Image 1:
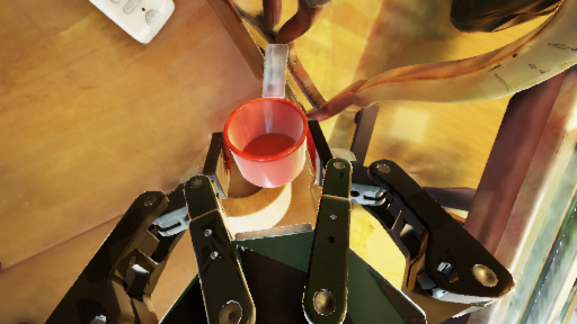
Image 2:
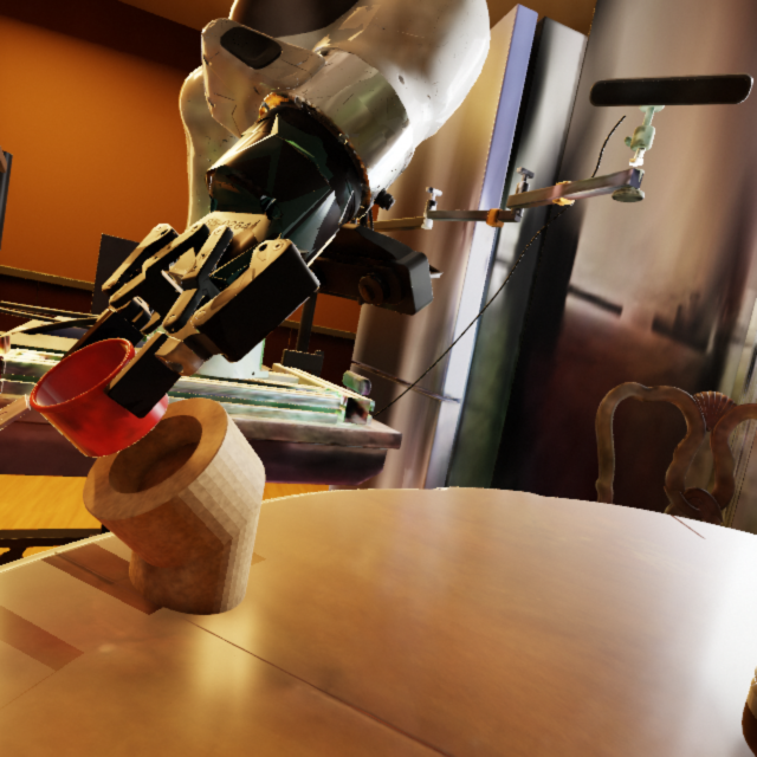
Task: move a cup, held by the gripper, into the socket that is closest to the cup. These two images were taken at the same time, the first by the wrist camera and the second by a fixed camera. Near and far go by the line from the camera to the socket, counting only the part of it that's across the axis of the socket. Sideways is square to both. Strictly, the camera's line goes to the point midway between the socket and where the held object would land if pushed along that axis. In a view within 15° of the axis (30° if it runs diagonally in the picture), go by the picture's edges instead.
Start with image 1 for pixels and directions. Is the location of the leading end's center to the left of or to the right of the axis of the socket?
Right

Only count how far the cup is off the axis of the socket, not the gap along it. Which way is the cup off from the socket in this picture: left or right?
right

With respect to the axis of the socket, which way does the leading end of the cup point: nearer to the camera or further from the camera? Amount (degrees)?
0°

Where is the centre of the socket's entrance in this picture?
x=240, y=168

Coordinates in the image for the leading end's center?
x=271, y=158

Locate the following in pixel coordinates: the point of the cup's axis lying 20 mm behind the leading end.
x=268, y=141

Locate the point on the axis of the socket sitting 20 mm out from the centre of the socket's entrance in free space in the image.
x=234, y=153

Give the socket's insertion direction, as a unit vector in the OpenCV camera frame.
[0.02, 0.57, 0.82]

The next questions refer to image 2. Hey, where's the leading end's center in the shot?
x=125, y=421

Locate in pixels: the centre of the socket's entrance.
x=155, y=451

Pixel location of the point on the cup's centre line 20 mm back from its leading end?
x=101, y=393

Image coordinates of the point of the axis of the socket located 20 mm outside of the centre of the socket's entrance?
x=131, y=424

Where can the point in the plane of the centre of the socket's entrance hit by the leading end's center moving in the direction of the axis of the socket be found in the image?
x=137, y=434

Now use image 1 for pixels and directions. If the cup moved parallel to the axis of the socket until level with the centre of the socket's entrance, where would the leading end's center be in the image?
x=272, y=166
